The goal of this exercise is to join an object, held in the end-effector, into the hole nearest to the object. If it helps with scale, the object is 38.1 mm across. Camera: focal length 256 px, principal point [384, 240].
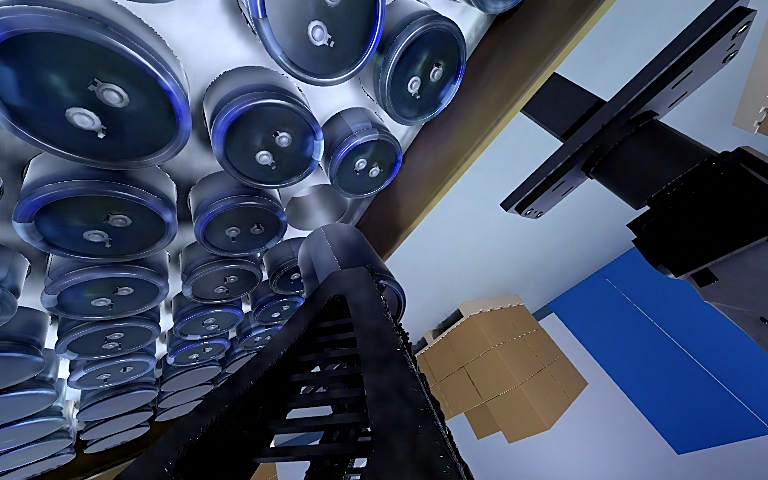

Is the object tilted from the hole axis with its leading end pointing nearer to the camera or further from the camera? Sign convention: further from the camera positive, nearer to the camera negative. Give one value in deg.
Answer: +25
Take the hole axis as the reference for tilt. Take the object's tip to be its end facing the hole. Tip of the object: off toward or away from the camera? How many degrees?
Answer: Away, 25°
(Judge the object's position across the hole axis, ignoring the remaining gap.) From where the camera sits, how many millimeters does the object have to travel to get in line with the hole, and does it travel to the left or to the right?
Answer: 2 mm, to the right
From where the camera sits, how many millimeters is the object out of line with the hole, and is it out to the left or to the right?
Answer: 2 mm, to the left
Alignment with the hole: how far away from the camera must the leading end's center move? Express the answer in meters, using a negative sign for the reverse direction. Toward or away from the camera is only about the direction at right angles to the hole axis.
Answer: 0.000
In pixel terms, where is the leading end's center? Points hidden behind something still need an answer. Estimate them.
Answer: [334, 253]
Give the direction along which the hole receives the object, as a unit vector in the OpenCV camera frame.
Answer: [-0.45, -0.75, 0.48]
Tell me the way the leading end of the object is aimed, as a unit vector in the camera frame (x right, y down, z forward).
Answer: [-0.39, -0.46, 0.80]
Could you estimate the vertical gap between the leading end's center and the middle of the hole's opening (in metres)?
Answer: 0.034
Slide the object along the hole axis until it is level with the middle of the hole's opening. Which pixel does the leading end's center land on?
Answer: [314, 210]
